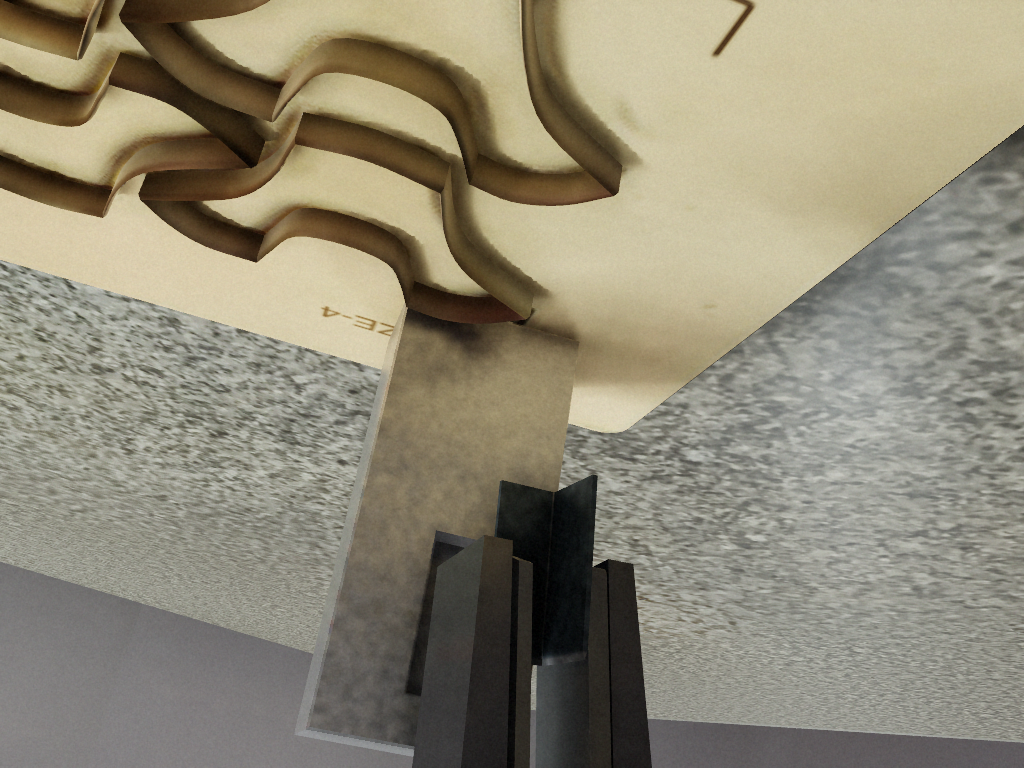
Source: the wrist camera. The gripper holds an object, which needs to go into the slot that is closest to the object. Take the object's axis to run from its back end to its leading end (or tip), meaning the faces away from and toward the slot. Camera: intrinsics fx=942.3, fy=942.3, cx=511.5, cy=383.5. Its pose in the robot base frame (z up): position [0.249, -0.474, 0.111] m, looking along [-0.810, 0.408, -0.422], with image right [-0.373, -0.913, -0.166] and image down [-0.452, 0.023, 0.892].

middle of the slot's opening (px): (456, 616)
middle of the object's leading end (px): (521, 571)
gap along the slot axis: 34.9 mm
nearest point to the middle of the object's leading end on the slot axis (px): (513, 580)
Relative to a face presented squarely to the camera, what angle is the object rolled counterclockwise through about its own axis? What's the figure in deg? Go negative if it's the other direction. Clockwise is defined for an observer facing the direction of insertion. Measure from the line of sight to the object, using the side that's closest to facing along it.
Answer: -26
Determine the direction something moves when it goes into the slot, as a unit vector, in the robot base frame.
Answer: [-0.78, 0.63, 0.00]
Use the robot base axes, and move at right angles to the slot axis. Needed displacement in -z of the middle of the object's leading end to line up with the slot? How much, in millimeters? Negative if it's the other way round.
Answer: -1.4
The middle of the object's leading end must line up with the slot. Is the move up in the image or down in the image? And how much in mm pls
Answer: 1.2 mm down
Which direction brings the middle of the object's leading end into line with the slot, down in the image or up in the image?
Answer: down
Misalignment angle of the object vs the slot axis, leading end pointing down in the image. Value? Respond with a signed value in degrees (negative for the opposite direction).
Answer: -1
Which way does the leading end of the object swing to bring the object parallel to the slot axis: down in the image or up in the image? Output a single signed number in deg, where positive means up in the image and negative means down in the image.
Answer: -1
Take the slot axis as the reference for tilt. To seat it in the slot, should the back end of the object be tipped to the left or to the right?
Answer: left
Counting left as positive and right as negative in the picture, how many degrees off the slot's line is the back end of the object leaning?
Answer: -9°
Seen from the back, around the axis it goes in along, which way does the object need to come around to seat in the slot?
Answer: Clockwise
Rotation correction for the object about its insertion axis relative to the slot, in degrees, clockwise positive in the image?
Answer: +4
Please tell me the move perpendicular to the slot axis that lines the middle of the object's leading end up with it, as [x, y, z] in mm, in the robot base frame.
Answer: [0.5, 0.7, 1.4]
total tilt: 10°
